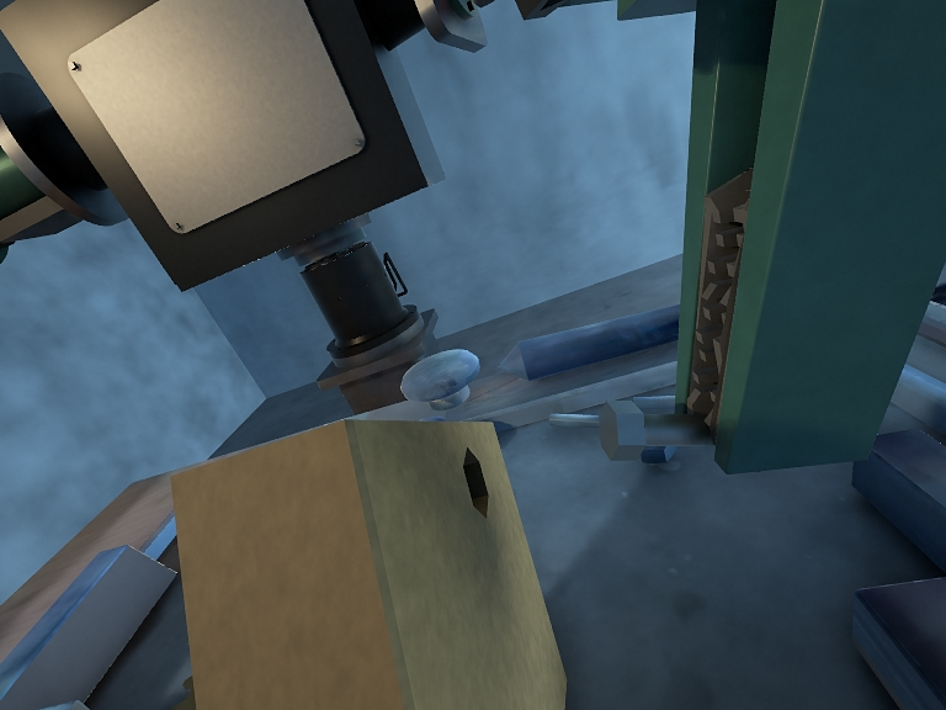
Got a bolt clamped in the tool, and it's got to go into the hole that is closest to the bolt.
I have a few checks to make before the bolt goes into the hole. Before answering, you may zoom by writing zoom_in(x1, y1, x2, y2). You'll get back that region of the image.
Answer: zoom_in(350, 230, 730, 610)
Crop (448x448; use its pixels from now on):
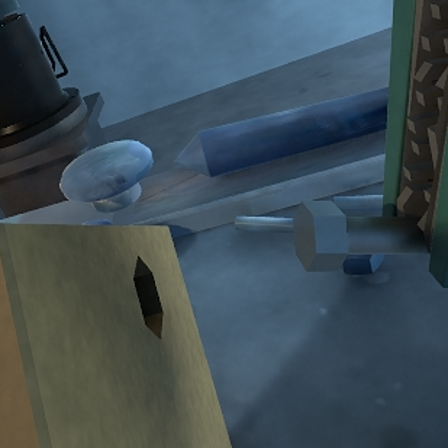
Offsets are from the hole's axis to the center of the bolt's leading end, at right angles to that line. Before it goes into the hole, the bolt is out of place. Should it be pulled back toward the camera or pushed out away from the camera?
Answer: Pulled back
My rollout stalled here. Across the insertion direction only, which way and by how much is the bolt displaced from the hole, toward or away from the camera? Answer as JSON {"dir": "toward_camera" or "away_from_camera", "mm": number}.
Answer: {"dir": "away_from_camera", "mm": 7}
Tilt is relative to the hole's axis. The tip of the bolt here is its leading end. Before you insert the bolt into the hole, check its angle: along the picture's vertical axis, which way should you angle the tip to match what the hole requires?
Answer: Down
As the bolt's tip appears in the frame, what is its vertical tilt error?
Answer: Tip tilted up
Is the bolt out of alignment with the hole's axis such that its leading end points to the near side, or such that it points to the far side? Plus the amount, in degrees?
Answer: 18° to the near side
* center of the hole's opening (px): [149, 296]
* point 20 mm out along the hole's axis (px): [273, 262]
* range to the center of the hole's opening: 8.3 cm
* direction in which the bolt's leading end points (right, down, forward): [-1.00, 0.00, -0.04]
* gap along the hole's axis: 26 mm
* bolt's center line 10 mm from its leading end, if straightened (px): [366, 217]
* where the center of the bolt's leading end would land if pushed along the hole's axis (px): [155, 277]
